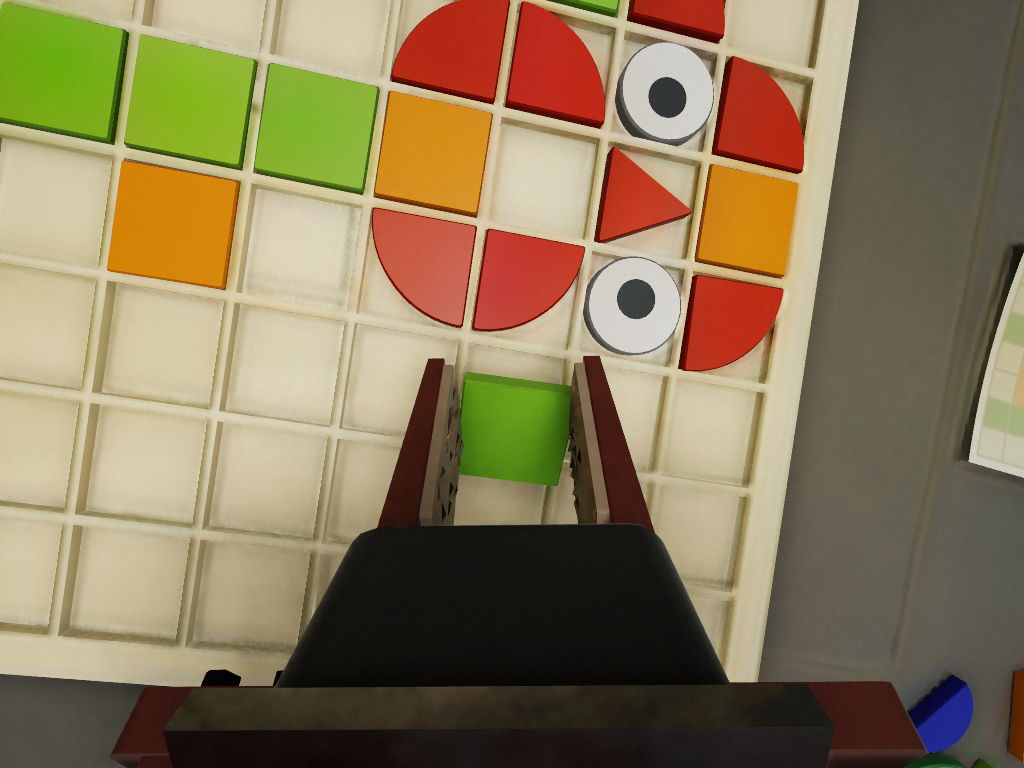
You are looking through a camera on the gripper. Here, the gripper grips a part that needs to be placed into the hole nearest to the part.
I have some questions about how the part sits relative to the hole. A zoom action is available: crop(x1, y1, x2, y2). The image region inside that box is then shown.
crop(350, 280, 640, 570)
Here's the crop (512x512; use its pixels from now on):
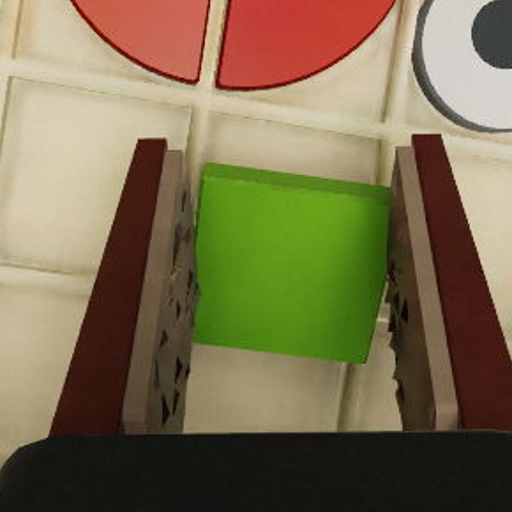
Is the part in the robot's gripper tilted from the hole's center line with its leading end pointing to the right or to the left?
right
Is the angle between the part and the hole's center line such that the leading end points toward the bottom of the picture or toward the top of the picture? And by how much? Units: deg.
up, 26°
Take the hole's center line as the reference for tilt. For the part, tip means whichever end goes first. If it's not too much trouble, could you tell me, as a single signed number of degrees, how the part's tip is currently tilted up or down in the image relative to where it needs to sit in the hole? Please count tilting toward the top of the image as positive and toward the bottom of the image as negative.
+26°
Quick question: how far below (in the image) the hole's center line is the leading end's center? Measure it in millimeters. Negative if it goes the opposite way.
+5.5
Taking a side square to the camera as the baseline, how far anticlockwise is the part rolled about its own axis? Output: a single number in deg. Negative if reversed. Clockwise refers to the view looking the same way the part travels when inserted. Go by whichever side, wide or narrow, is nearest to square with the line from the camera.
-8
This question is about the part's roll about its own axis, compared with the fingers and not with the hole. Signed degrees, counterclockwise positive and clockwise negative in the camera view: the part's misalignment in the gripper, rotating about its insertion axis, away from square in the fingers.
-10°
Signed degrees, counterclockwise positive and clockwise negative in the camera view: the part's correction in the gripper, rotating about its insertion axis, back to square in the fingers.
10°
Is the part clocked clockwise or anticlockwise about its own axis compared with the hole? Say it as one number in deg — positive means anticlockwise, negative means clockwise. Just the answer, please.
+2
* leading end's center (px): [288, 259]
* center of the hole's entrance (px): [282, 215]
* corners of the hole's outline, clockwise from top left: [208, 109], [383, 138], [354, 317], [178, 293]
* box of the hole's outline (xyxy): [178, 109, 383, 317]
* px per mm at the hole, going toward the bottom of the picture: 6.8
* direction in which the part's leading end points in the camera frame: [0.01, -0.46, 0.89]
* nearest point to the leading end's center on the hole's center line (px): [290, 219]
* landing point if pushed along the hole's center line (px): [280, 252]
